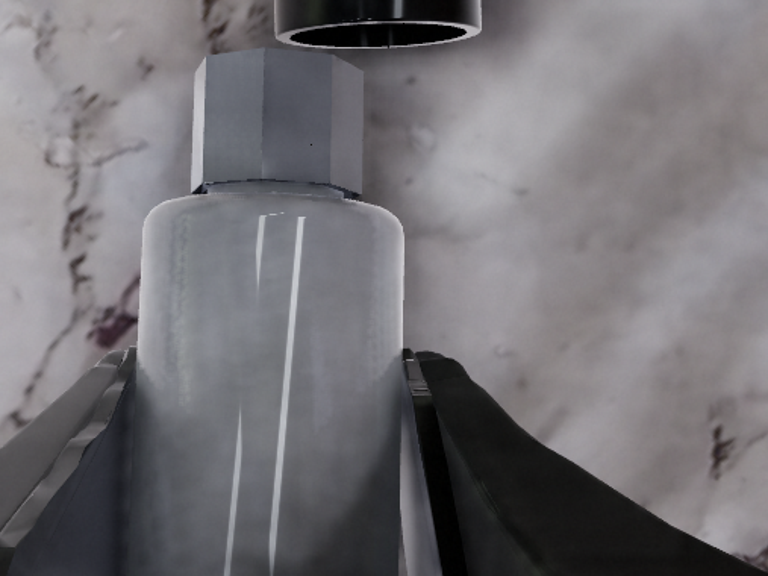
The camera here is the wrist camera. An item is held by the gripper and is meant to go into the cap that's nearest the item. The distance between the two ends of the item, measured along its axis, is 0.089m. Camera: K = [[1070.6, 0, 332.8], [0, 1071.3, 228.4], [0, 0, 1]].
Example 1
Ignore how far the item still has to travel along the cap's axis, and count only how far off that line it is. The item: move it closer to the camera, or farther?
Farther
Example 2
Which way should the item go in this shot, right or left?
It should go right.
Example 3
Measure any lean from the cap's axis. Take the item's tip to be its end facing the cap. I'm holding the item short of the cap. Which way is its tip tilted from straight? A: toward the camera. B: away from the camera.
B
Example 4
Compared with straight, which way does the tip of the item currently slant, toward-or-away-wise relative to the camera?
Away from the camera
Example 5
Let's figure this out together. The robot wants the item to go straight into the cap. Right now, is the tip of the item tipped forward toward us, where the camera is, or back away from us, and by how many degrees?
Back away from us, 10 degrees.
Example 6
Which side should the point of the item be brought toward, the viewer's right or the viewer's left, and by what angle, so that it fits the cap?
The viewer's left, 3°
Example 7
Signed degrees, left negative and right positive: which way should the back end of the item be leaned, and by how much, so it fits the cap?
+3°
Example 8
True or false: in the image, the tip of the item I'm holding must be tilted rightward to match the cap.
False
